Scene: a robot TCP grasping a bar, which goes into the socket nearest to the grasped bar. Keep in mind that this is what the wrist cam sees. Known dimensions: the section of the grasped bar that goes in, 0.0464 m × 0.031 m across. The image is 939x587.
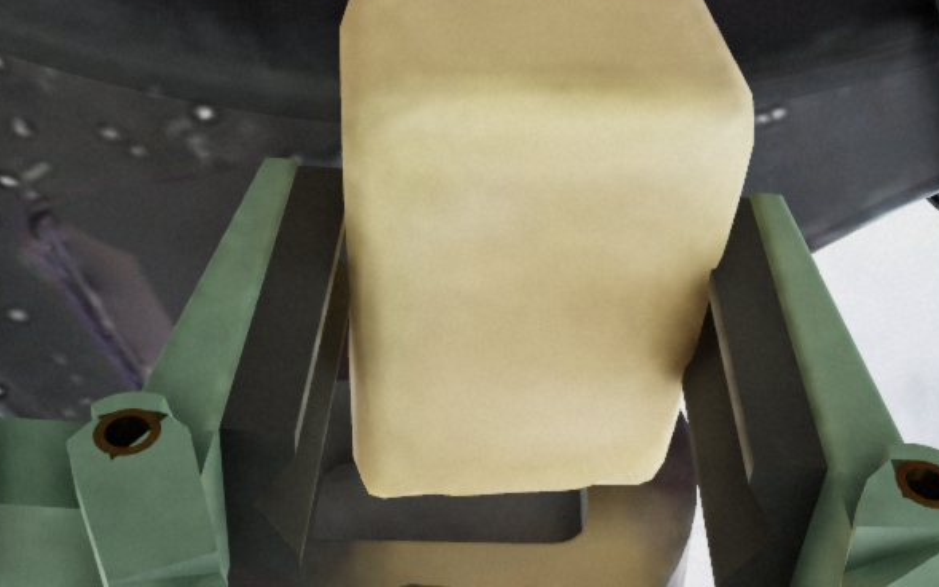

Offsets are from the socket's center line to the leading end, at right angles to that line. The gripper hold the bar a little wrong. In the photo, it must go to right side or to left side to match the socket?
Left side
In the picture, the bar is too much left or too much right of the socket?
Too much right
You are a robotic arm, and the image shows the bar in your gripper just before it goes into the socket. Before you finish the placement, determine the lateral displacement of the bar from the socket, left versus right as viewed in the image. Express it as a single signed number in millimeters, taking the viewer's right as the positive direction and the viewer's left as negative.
+10.0 mm
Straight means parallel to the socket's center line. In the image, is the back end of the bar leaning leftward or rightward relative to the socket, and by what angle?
Rightward, 6°
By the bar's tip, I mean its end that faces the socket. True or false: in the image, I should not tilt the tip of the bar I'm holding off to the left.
True
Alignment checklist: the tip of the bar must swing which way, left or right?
right
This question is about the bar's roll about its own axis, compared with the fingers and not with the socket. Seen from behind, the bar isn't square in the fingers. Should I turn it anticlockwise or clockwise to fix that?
clockwise
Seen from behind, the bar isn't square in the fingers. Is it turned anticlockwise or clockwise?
anticlockwise
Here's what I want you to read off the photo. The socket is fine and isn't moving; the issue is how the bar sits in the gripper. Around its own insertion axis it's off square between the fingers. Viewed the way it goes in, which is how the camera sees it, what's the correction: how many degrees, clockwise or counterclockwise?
8 degrees clockwise
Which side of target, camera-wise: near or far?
Near.
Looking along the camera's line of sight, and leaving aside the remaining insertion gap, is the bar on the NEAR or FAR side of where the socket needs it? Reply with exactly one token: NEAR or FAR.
NEAR
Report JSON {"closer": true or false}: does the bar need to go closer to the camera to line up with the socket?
{"closer": false}
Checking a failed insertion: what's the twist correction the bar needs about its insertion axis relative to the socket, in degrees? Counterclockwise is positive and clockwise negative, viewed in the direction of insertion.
-9°
